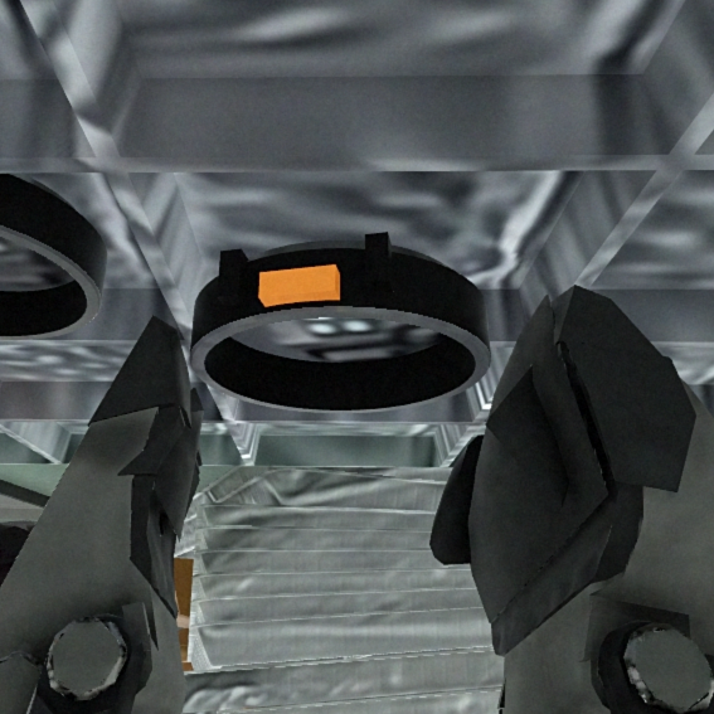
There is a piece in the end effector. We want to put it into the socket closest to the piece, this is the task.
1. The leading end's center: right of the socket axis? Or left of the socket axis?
left
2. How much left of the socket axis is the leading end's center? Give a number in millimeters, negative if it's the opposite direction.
5.8
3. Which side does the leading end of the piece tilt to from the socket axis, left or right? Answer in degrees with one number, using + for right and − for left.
0
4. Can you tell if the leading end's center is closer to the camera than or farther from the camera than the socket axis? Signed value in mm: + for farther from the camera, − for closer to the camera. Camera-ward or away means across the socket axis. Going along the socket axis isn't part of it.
3.4
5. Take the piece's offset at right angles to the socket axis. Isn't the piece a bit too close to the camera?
No
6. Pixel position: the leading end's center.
[338, 304]
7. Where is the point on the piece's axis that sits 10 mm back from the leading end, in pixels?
[338, 360]
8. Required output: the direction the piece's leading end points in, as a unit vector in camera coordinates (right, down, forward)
[0.02, -0.92, 0.38]
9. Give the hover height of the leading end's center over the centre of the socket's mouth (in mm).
3.4
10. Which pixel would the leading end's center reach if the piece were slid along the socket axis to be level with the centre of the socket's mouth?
[338, 285]
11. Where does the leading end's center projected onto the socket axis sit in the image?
[374, 294]
